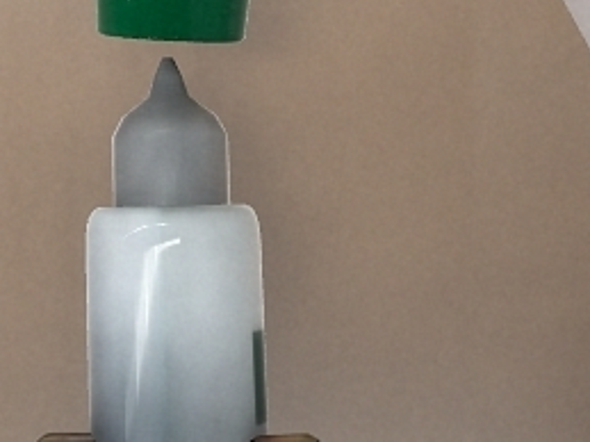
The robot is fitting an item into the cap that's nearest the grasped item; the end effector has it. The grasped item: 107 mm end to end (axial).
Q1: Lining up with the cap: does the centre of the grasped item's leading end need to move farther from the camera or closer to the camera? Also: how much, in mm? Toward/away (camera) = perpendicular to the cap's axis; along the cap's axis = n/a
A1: Hard to tell from this view: somewhere between 16 mm closer and 3 mm farther. I'd look again from closer, or from another side.
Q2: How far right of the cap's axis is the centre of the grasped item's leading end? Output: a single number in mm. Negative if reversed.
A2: 0
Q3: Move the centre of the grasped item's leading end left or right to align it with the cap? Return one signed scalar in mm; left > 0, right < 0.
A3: 0
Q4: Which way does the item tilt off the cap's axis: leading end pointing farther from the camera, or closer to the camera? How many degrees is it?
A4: farther, 9°
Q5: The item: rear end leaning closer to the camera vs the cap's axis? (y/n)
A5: yes
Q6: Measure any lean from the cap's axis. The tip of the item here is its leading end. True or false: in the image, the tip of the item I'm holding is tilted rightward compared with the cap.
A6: False
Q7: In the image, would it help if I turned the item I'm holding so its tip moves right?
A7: Yes
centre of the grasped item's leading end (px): [167, 57]
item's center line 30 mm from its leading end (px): [176, 359]
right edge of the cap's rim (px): [238, 40]
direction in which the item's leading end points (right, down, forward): [-0.02, -0.98, 0.20]
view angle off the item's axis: 85°
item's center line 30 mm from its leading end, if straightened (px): [153, 350]
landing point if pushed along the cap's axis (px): [168, 35]
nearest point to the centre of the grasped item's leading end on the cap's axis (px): [169, 59]
